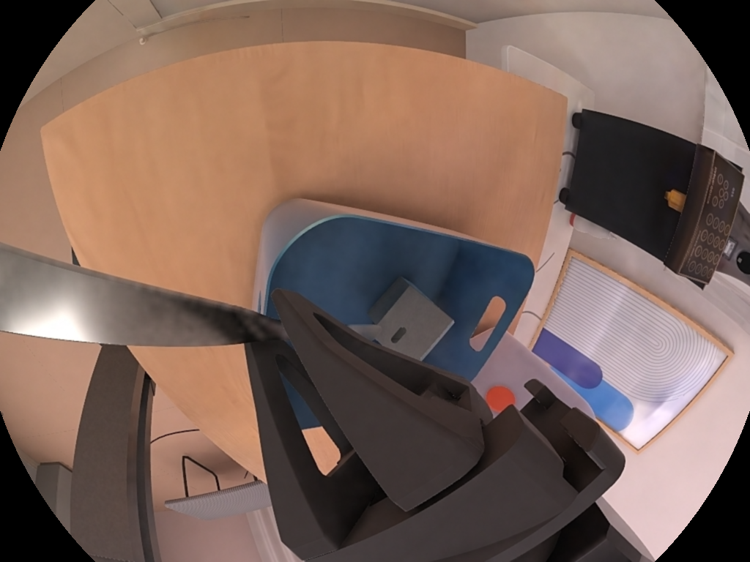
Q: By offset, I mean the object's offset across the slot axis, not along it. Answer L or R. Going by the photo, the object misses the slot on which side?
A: L

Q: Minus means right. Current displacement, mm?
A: 8.3 mm
